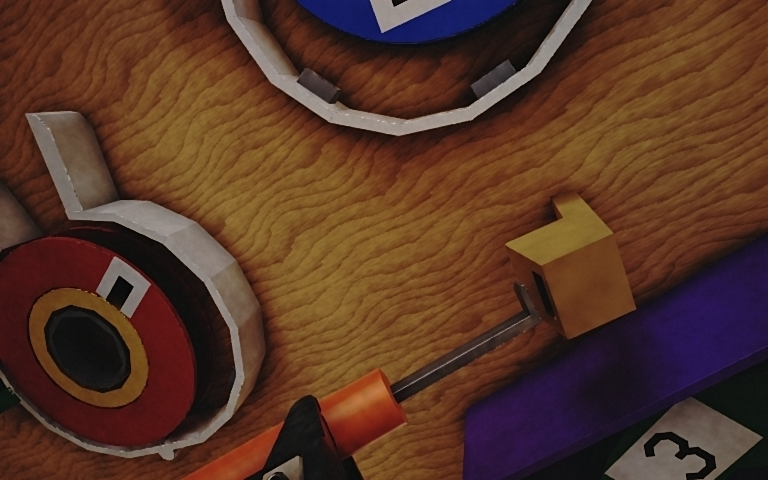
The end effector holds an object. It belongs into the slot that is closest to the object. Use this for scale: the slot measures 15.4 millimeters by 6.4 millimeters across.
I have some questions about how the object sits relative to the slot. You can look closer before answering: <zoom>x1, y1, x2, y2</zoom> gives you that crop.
<zoom>350, 200, 580, 430</zoom>
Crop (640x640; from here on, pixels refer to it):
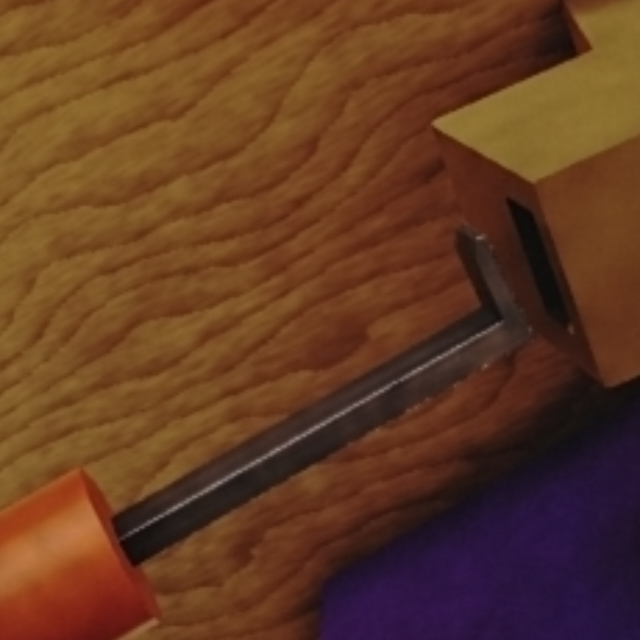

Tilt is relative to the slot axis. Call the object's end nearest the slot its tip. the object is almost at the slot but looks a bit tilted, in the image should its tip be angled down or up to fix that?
its tip should be angled down.

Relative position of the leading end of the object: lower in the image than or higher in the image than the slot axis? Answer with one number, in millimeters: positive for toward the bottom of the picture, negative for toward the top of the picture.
-0.3

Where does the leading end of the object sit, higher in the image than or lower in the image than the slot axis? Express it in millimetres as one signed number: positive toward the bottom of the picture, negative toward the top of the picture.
-0.3

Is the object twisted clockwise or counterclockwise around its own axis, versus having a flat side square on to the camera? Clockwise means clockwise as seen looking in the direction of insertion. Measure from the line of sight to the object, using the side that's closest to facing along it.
clockwise
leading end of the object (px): (501, 279)
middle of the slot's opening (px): (540, 265)
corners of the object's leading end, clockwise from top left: (466, 219), (487, 233), (536, 339), (514, 322)
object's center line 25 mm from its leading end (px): (302, 392)
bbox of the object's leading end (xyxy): [466, 219, 536, 339]
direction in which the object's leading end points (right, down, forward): [0.87, -0.48, 0.04]
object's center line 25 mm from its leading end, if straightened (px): (292, 372)
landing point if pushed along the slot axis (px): (543, 260)
